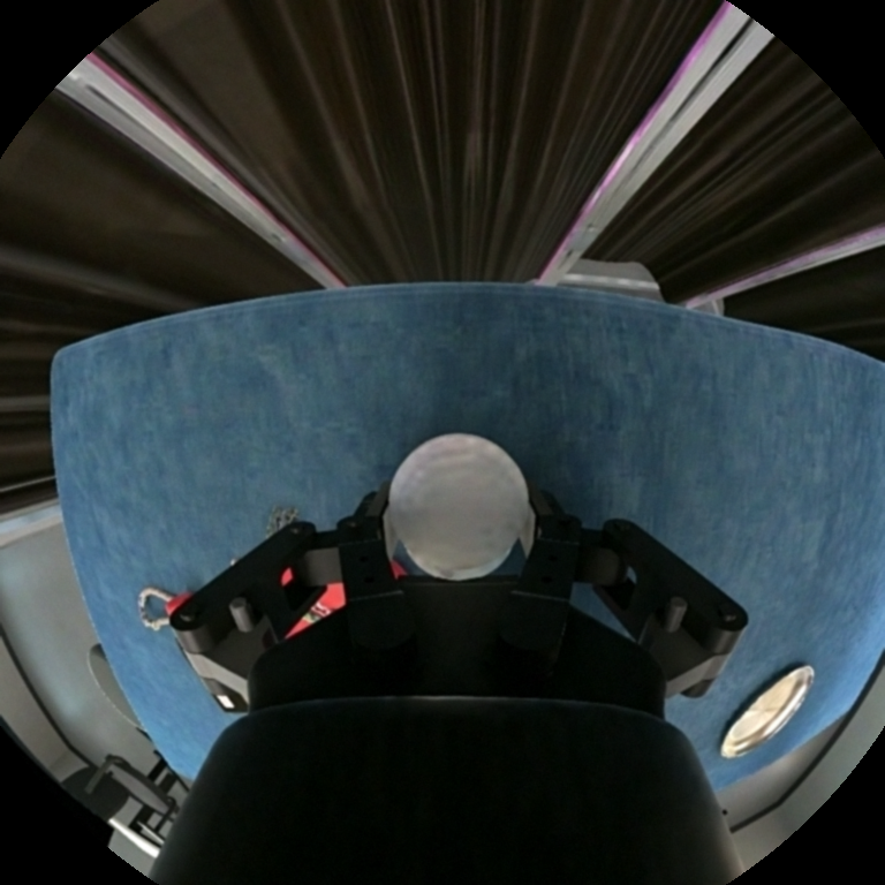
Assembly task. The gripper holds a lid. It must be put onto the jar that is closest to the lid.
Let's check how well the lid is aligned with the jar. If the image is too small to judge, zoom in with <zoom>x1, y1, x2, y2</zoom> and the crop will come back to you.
<zoom>270, 300, 610, 640</zoom>
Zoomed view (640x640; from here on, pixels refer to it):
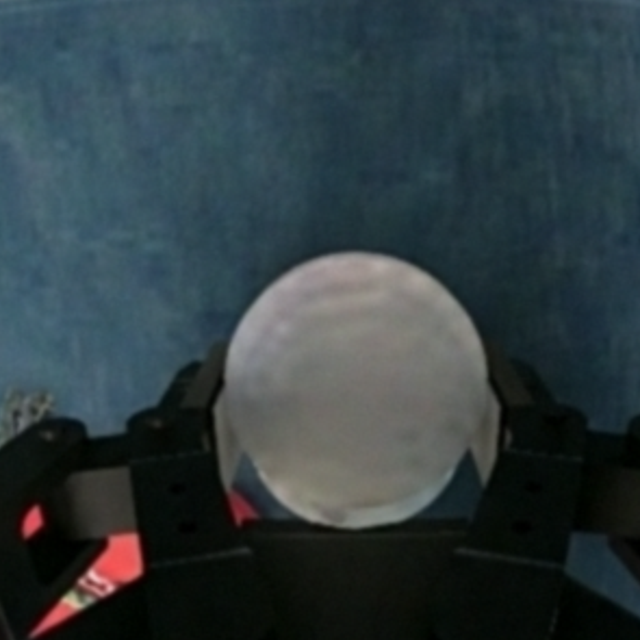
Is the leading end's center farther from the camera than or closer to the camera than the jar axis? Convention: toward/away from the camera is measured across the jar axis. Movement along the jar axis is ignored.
closer
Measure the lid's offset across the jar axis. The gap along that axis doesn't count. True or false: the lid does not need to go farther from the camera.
False
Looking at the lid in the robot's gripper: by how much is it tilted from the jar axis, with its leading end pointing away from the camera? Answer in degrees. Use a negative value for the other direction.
0
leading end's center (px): [356, 376]
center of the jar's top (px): [355, 435]
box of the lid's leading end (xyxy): [232, 252, 478, 489]
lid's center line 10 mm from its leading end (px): [355, 390]
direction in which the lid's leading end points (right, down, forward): [0.05, -0.12, 0.99]
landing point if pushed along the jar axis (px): [356, 370]
